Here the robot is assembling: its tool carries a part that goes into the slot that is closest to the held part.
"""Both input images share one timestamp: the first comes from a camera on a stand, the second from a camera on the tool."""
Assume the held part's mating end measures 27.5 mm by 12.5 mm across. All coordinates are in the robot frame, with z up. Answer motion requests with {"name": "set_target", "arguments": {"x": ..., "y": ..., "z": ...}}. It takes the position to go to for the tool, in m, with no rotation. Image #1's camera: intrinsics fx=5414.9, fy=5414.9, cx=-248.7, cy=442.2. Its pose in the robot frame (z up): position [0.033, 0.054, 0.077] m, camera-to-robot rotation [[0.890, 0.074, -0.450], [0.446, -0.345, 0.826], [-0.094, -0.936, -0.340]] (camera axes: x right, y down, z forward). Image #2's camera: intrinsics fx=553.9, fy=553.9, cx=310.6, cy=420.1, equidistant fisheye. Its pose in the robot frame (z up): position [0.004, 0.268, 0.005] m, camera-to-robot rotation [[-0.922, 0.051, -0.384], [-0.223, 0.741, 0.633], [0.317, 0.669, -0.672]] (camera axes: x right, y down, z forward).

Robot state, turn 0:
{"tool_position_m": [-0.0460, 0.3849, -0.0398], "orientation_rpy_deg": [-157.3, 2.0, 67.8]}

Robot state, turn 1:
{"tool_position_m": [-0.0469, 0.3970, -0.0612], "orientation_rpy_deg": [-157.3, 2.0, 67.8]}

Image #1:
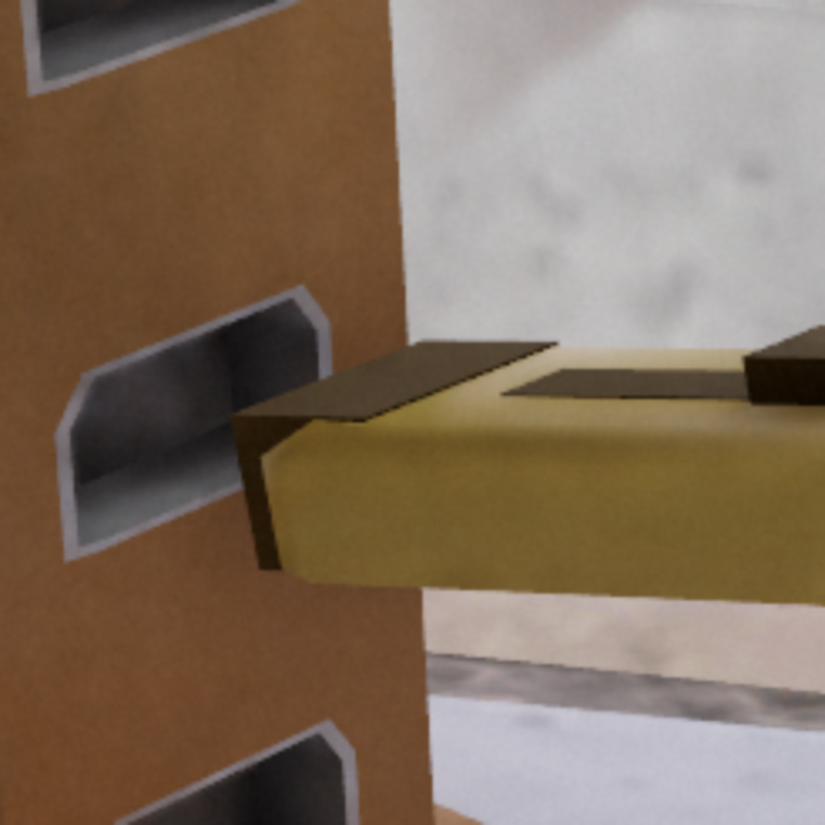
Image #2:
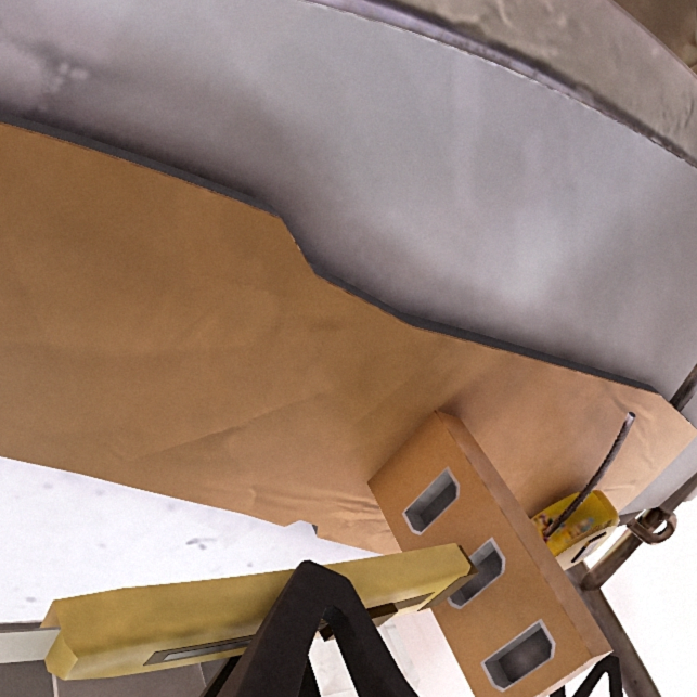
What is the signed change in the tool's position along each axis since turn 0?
[-0.0009, 0.0121, -0.0214]
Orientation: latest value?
[-157.3, 2.0, 67.8]
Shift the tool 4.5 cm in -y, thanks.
{"name": "set_target", "arguments": {"x": -0.0469, "y": 0.3520, "z": -0.0612}}
